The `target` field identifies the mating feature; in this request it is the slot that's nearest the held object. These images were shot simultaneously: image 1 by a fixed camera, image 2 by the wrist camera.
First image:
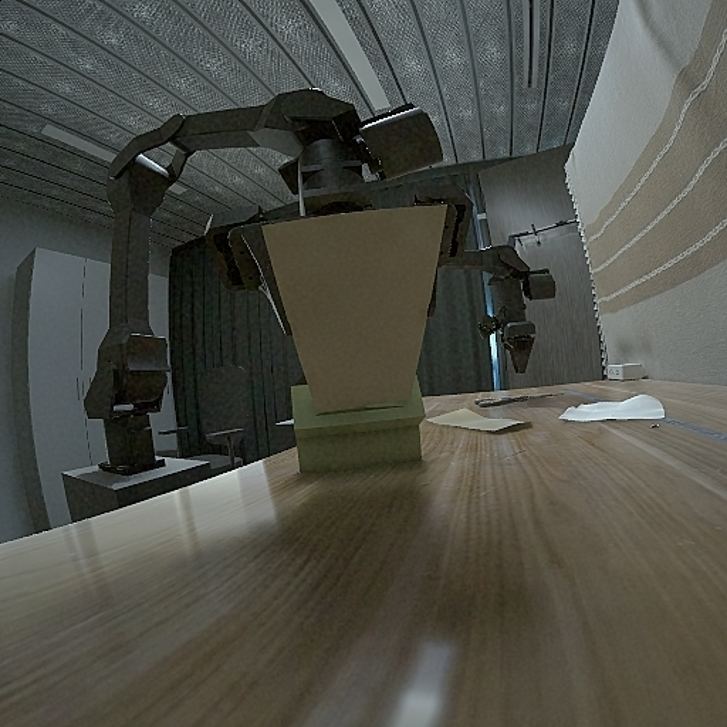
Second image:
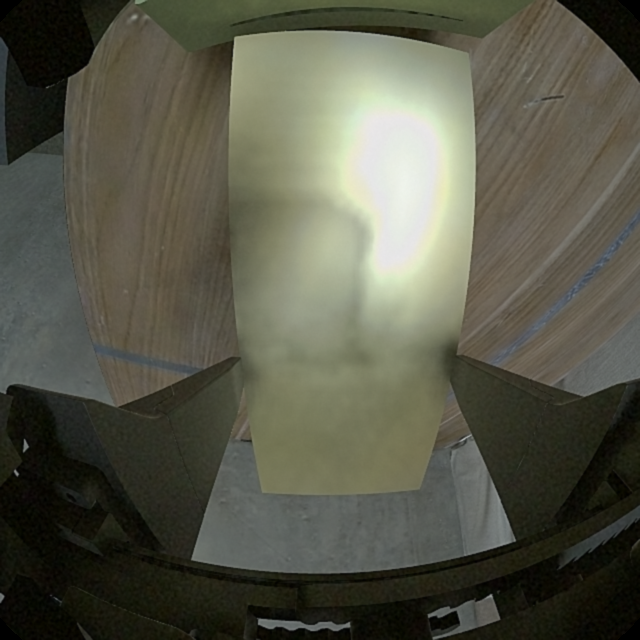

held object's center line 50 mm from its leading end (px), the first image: (362, 377)
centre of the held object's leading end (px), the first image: (364, 405)
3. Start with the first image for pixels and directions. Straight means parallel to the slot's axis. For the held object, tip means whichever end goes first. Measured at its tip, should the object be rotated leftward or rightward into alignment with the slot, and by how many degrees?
Leftward, 8°
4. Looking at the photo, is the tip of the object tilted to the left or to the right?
To the right.
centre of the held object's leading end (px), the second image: (356, 32)
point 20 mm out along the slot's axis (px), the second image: (360, 54)
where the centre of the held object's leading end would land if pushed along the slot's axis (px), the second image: (352, 10)
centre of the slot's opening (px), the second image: (352, 9)
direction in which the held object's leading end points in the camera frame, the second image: [0.00, -0.94, -0.35]
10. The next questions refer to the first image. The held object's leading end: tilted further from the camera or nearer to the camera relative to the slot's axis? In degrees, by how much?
nearer, 1°
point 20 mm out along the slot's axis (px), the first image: (365, 400)
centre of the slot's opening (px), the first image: (362, 409)
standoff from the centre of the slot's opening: 10 mm
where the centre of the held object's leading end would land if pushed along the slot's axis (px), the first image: (362, 410)
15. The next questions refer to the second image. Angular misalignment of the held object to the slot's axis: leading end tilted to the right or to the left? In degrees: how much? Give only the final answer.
right, 6°
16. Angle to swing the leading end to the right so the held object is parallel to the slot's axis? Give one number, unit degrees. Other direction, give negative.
-6
